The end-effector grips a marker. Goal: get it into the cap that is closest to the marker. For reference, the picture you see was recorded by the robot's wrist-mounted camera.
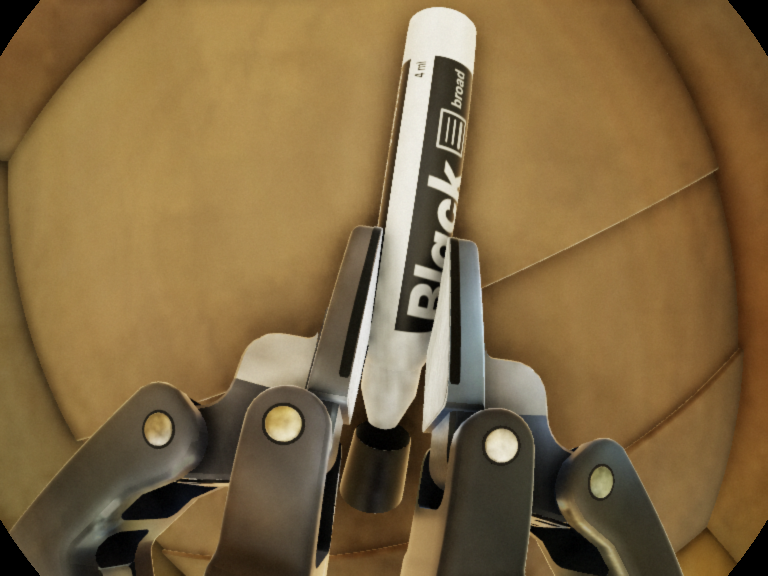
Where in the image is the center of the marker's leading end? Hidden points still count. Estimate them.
(382, 420)

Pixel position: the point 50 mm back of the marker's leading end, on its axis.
(414, 232)

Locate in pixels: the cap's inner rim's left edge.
(356, 429)

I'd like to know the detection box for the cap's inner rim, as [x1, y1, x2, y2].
[355, 420, 409, 451]

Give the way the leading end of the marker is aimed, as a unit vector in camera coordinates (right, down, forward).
[-0.15, 0.98, 0.15]

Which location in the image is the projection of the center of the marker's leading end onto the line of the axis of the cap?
(384, 426)

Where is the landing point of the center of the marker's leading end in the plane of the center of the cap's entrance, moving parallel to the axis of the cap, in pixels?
(381, 429)

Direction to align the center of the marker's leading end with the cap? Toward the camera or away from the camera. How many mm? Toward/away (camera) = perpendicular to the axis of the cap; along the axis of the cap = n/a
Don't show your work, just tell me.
toward, 2.6 mm

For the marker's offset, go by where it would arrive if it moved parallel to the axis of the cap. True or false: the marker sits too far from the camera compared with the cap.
True

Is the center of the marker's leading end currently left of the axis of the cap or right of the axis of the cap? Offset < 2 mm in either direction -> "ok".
ok

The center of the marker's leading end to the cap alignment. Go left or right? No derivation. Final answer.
right

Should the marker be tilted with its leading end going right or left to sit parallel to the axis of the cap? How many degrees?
left, 1 deg

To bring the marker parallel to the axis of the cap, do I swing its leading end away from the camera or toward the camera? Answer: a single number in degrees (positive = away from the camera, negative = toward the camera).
-1

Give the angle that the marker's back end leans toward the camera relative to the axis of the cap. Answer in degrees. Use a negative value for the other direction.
+1
